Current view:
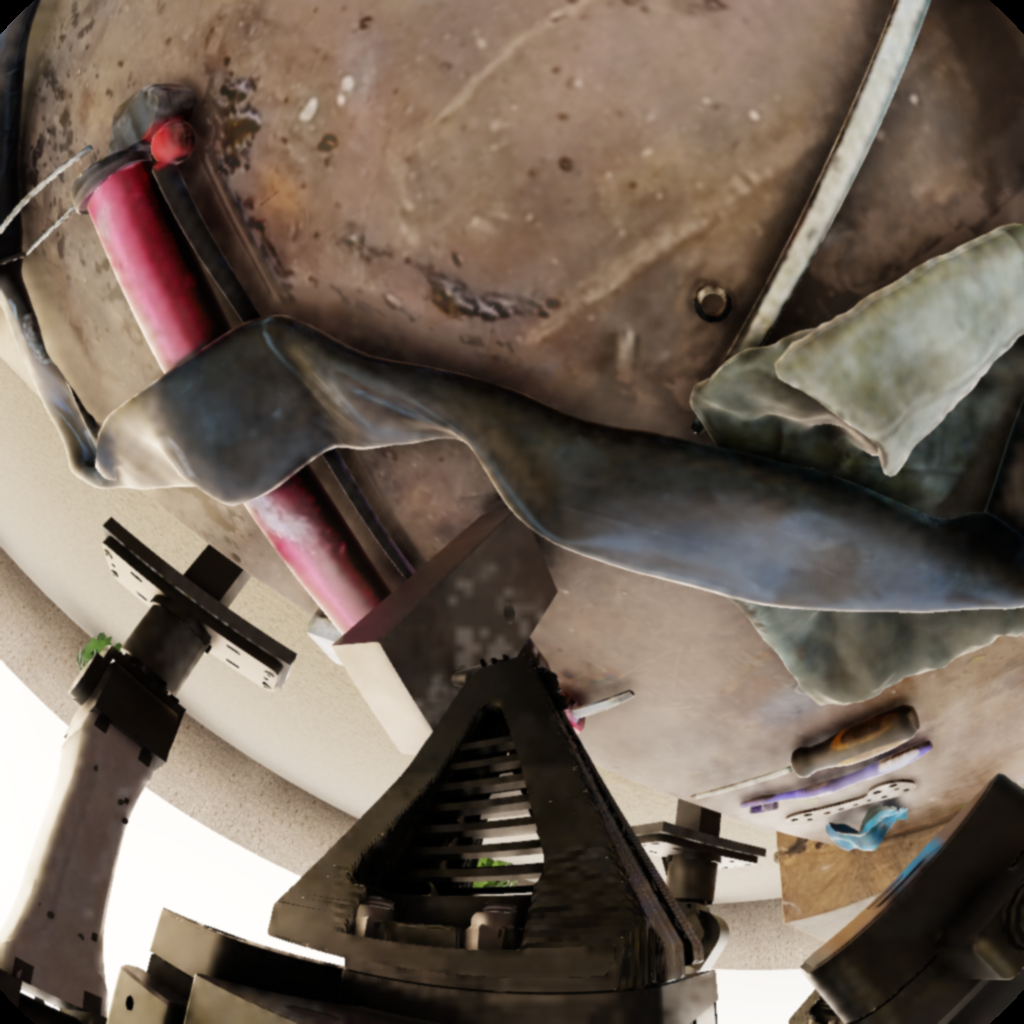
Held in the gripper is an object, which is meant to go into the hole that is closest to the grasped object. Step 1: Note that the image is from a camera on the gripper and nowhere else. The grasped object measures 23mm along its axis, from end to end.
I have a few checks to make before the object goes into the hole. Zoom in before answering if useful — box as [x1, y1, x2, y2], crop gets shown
[410, 620, 510, 720]
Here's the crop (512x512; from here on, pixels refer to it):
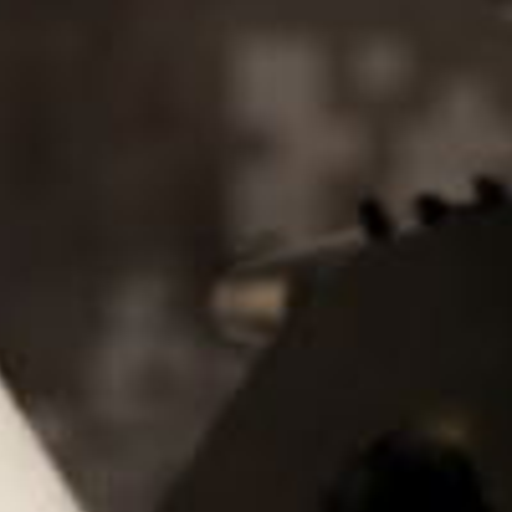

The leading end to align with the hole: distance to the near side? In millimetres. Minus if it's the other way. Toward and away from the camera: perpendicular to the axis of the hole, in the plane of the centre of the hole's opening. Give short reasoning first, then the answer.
Leading end at [230, 299], hole at [261, 298]
Gap along the axis ≈ 0.8 mm
Pushed straight in, it lands at [219, 300]
Its miss has a component of 42.0 px to the near side
Scale that way ≈ 12.01 px/mm
Offset = 42.0 / 12.01 = 3.5 mm
Answer: -3.5

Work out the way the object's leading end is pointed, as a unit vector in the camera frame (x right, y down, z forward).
[-0.83, 0.26, 0.49]

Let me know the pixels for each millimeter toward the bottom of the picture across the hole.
18.3

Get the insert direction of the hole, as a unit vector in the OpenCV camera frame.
[-0.83, 0.24, 0.50]

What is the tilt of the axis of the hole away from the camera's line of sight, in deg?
51 deg

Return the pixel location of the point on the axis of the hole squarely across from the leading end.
[272, 298]
